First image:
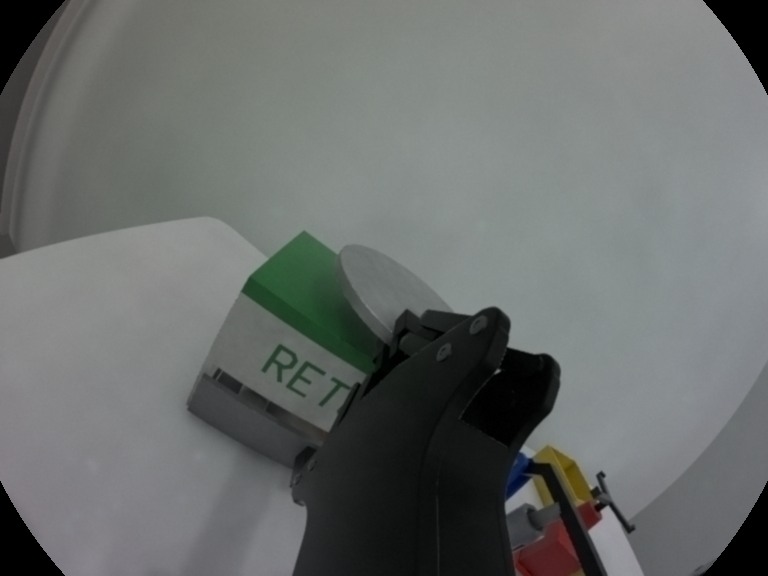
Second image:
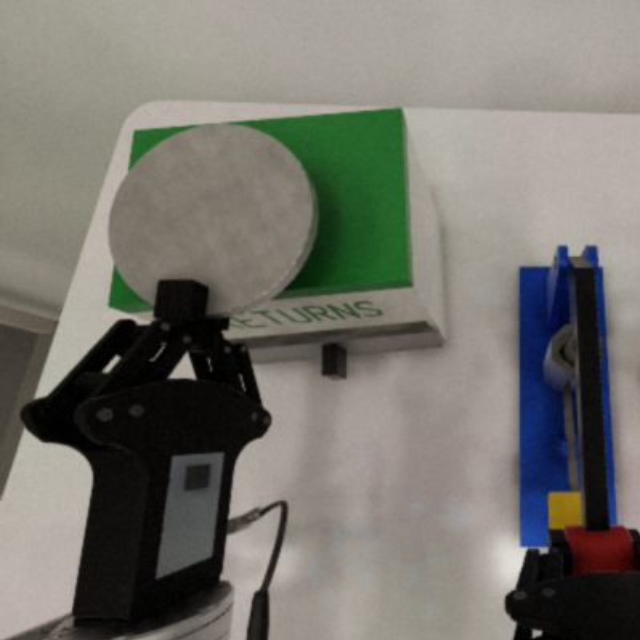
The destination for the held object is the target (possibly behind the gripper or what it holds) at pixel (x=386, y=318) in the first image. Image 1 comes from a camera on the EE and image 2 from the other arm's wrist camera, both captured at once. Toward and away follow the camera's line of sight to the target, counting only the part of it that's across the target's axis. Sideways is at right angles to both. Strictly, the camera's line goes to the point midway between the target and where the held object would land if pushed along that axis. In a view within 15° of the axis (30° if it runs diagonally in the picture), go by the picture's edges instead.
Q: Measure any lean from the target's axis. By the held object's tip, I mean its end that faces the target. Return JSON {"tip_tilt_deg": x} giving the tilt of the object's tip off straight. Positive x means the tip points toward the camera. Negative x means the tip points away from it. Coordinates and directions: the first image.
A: {"tip_tilt_deg": -4}

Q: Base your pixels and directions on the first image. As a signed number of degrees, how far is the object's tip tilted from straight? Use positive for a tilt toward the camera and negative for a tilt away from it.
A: -4°

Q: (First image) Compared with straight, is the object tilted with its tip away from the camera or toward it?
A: It's tilted with its tip away from the camera.

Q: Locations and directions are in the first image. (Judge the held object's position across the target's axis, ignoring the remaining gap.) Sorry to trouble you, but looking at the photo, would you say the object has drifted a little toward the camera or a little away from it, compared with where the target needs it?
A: toward
